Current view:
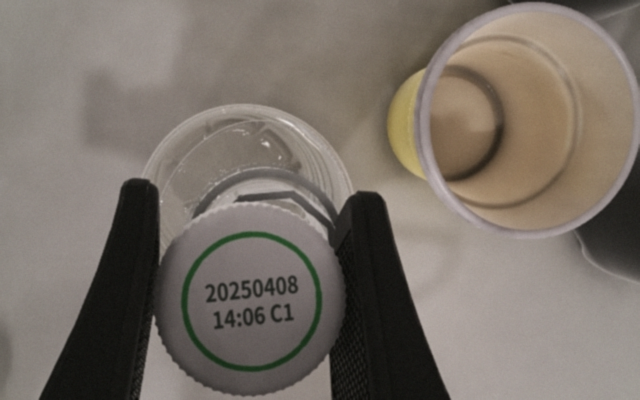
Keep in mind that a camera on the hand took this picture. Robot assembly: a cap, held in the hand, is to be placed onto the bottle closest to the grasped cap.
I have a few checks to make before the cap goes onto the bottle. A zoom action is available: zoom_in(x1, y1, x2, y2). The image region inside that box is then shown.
zoom_in(120, 90, 430, 400)
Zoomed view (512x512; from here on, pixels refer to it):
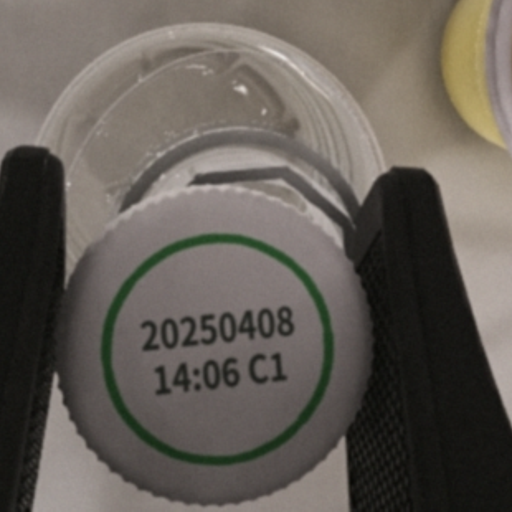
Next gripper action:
Swing the cap's rear end 5° down in the image, pivoting on its leading end. Shift the cap 5 mm right and 5 mm up in the image. Then slide it straight on.
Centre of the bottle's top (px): (252, 278)
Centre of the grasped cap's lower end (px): (208, 330)
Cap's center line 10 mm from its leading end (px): (215, 343)
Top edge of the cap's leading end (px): (206, 184)
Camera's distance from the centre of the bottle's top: 13.5 cm
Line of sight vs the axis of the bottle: 12°
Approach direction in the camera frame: [-0.17, -0.09, 0.98]
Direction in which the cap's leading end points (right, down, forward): [-0.17, -0.01, 0.99]
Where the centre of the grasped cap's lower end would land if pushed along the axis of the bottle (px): (206, 324)
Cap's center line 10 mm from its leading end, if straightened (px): (215, 352)
